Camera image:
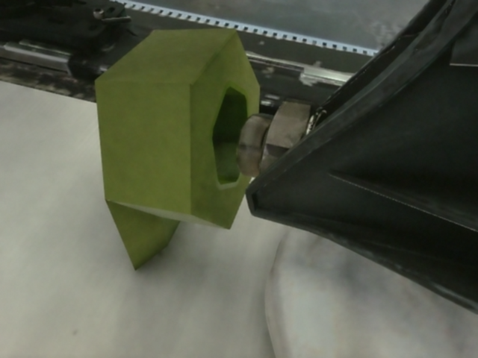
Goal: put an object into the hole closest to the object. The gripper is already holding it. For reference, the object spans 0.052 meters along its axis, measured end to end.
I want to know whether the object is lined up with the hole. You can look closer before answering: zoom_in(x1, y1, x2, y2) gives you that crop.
zoom_in(90, 0, 320, 230)
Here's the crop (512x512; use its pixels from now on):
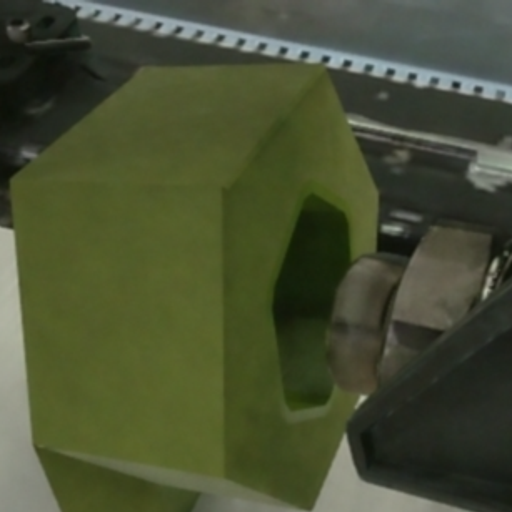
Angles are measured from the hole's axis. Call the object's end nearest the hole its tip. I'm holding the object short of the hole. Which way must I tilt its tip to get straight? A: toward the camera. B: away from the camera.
A
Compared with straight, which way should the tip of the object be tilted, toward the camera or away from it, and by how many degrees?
Toward the camera, 5°
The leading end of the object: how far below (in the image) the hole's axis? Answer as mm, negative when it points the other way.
1.7
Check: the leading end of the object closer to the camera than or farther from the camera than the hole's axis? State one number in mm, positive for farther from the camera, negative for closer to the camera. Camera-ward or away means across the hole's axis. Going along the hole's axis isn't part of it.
-4.0
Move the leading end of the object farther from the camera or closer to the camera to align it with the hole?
farther
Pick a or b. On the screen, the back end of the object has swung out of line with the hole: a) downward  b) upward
a
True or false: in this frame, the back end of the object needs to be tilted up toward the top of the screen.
True
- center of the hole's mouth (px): [319, 307]
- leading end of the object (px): [354, 319]
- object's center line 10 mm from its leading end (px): [403, 330]
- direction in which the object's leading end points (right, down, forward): [-0.89, -0.25, 0.39]
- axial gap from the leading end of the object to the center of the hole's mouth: 8.9 mm
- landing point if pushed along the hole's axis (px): [311, 315]
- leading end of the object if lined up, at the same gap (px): [361, 310]
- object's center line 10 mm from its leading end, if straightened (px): [405, 323]
